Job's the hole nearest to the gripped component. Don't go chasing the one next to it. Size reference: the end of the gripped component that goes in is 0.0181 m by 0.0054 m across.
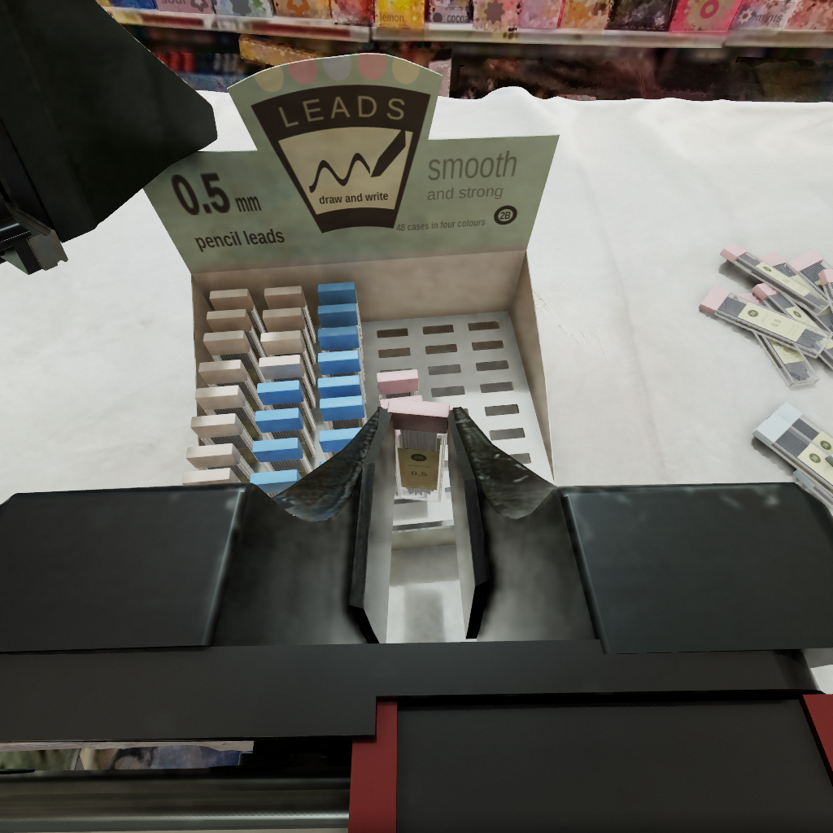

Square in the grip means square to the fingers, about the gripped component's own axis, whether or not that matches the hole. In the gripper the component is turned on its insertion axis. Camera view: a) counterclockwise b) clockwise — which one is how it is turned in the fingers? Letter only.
b
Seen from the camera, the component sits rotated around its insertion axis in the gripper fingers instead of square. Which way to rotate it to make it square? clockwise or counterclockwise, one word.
counterclockwise
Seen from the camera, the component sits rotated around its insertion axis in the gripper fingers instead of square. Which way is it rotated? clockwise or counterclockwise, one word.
clockwise
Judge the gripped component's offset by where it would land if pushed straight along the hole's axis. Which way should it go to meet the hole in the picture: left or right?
Left
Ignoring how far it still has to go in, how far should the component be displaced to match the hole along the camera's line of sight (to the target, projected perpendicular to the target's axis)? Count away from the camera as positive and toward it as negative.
+6 mm
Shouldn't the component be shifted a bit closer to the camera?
No
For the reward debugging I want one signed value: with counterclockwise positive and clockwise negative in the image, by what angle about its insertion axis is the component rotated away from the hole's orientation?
-12°
